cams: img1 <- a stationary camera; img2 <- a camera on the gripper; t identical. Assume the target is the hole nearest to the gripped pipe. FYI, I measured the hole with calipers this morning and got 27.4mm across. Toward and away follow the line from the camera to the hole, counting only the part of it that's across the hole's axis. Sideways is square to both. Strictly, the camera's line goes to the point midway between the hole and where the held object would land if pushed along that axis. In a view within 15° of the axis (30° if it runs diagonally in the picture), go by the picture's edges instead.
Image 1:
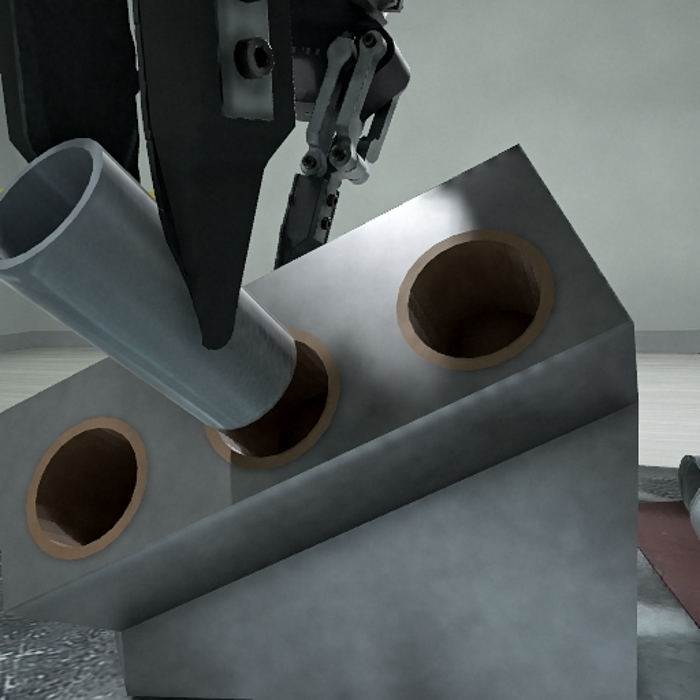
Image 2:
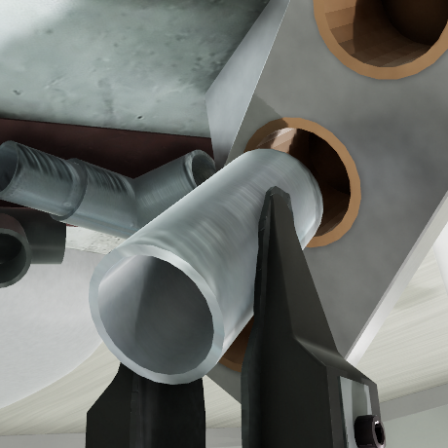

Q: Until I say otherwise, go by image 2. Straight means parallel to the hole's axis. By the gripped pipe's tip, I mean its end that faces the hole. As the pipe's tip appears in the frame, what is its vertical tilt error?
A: Tip tilted up

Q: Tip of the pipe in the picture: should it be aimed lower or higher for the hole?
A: lower

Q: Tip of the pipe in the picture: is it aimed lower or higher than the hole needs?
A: higher

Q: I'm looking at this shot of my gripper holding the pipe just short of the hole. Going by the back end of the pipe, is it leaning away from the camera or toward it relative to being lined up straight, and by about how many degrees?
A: Toward the camera, 8°

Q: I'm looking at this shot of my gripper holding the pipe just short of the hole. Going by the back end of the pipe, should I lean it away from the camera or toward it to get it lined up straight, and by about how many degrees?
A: Away from the camera, 8°

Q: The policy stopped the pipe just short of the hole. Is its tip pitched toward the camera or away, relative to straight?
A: Its tip is pitched away from the camera.
